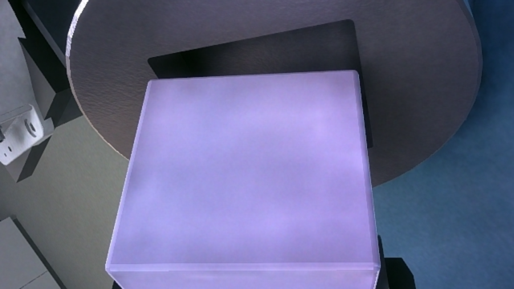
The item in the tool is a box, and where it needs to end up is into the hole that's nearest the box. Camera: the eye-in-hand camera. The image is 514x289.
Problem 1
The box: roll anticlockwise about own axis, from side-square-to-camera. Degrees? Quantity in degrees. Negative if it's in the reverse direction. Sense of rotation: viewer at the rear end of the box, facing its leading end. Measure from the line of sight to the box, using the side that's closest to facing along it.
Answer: 7
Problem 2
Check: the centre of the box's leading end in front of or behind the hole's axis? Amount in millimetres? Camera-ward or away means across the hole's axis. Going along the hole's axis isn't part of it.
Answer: behind, 3.9 mm
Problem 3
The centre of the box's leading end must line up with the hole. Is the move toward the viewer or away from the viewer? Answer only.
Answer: toward
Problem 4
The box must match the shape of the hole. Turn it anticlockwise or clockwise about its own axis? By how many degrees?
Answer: anticlockwise, 10°
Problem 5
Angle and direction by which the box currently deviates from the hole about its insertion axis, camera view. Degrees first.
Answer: 10° clockwise
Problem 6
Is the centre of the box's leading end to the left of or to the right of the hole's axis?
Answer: left
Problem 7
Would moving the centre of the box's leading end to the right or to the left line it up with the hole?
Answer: right
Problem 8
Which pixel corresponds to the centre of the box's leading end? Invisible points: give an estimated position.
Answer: [260, 135]
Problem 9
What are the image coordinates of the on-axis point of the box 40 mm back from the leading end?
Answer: [254, 269]
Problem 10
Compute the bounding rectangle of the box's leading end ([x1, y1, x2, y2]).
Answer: [147, 67, 358, 184]
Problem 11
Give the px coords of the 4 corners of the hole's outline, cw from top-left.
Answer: [145, 57], [353, 18], [374, 147], [213, 167]
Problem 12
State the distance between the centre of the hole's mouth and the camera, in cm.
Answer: 14.2 cm
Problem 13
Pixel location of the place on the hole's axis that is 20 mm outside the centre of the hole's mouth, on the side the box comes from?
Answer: [268, 164]
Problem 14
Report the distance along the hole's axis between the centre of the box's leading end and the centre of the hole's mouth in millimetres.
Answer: 7.3 mm
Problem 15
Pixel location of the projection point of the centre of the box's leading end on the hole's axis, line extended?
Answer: [269, 127]
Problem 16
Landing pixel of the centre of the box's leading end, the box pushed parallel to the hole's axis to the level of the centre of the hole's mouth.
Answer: [261, 115]
